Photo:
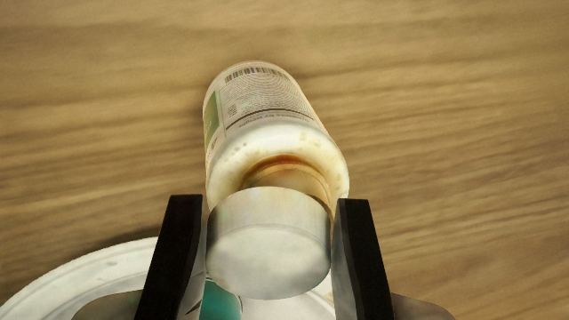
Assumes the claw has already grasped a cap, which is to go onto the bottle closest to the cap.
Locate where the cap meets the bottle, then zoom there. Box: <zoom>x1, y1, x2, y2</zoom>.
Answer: <zoom>80, 50, 350, 320</zoom>
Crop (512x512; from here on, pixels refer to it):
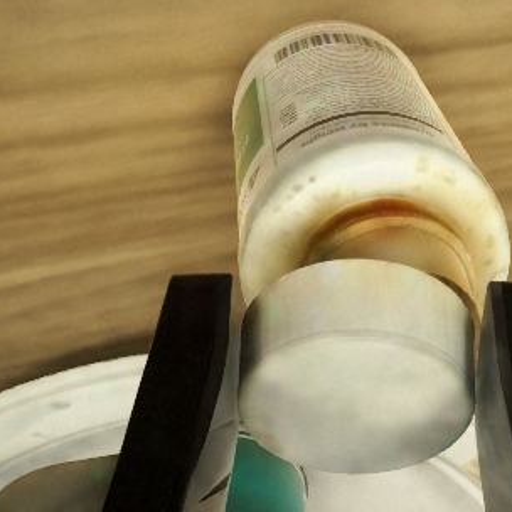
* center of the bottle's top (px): [401, 341]
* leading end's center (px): [357, 335]
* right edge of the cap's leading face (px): [472, 320]
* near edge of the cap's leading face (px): [326, 256]
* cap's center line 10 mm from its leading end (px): [357, 403]
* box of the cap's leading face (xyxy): [242, 253, 473, 404]
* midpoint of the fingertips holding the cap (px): [358, 328]
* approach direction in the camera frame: [-0.16, -0.42, 0.89]
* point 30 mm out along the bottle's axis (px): [449, 493]
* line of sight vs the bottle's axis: 34°
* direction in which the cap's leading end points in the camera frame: [-0.02, -0.68, 0.74]
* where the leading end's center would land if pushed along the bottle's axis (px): [347, 293]
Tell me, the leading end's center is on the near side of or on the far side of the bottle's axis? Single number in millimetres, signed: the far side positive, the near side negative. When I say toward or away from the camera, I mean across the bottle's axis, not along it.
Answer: -10
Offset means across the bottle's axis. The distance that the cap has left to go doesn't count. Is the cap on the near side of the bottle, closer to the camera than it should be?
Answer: Yes
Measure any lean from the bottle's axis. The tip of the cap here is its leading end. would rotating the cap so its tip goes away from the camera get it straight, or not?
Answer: yes
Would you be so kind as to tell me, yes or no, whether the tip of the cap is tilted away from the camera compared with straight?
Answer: No
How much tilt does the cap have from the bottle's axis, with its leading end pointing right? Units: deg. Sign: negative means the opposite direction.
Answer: +11
